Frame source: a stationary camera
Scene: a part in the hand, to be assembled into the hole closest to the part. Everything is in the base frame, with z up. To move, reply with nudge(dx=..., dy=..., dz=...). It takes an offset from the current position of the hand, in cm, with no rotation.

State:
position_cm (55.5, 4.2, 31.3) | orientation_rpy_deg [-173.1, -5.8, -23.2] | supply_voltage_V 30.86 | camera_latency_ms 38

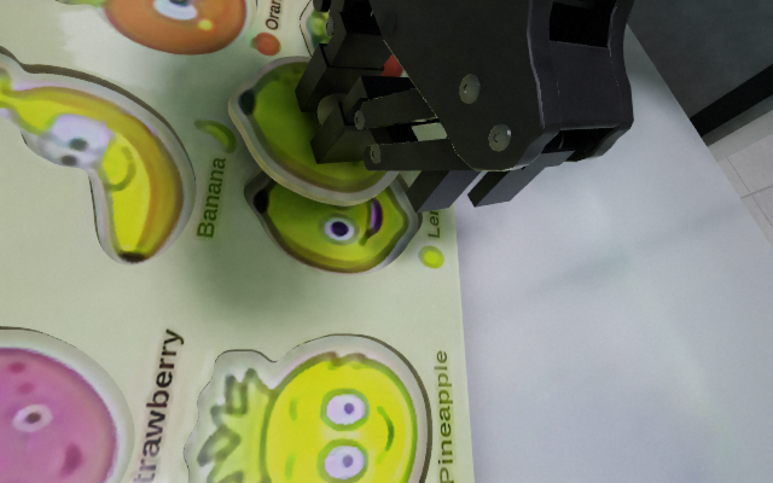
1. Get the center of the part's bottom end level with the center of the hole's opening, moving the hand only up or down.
nudge(dx=0.0, dy=0.0, dz=-1.1)
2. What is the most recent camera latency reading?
38 ms
